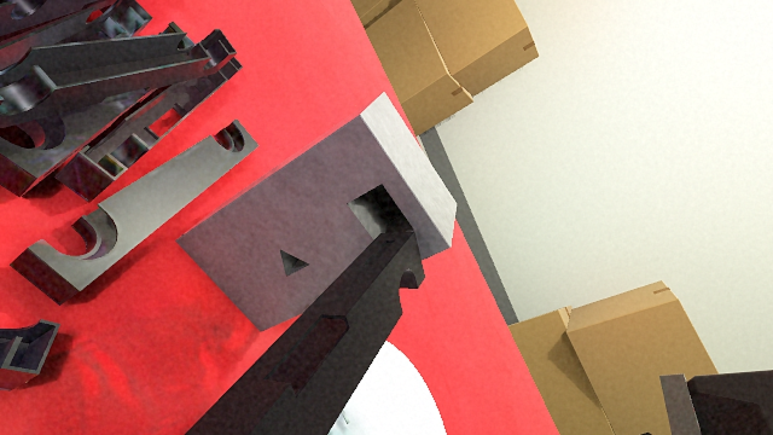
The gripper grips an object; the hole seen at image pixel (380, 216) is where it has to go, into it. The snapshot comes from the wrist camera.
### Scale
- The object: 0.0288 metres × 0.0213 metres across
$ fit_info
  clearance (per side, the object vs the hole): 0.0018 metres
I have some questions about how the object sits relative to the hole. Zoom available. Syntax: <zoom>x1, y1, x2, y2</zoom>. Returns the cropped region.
<zoom>250, 110, 570, 430</zoom>
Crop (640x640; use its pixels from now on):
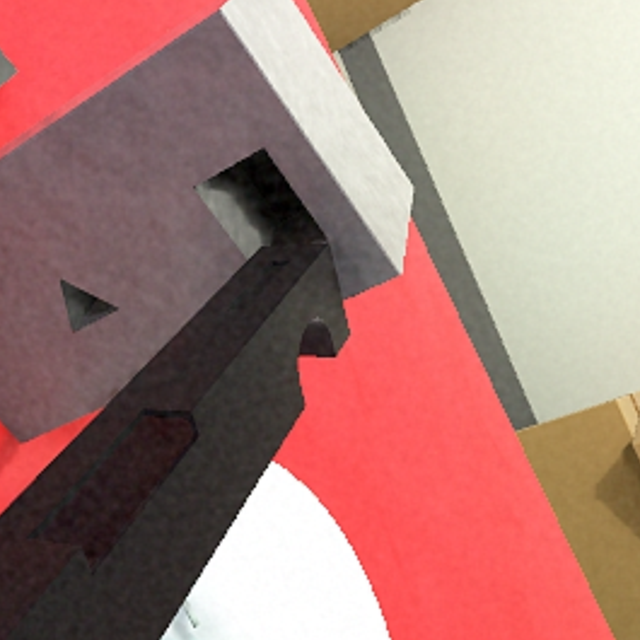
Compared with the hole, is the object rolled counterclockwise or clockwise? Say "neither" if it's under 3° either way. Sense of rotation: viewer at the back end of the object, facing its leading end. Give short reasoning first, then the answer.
Across its leading end, its midline runs from (294, 244) to (316, 334)
Matched to the hole, that would run from (280, 247) to (331, 331)
So it's rolled about 19° clockwise
Final answer: clockwise
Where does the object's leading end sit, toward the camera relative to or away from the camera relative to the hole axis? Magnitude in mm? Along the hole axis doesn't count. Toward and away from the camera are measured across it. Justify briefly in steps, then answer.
Leading end at (306, 290), hole at (260, 213)
Gap along the axis ≈ 4.8 mm
Pushed straight in, it lands at (308, 281)
Its miss has a component of 45.4 px away from the camera
Scale that way ≈ 2.94 px/mm
Offset = 45.4 / 2.94 = 15.4 mm
Final answer: away, 15.4 mm
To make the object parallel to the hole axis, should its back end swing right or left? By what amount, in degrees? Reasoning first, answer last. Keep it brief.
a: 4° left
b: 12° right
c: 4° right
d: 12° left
Leading end at (306, 290)
50 mm back along its center line: (228, 389)
If it were straight, that would be at (268, 408)
The difference has a component of 44.2 px left
At about 4.29 px/mm, that's 44.2 / 4.29 = 10.3 mm
Its back end leans asin(10.3 / 50) = 12° that way, so its leading end points right
Final answer: b
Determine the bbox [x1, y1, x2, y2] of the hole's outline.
[193, 147, 328, 274]
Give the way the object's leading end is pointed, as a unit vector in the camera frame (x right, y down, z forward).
[0.40, -0.39, 0.83]
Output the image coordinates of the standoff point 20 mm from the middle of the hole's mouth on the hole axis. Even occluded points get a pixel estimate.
(243, 249)
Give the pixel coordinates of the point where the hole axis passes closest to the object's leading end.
(257, 221)
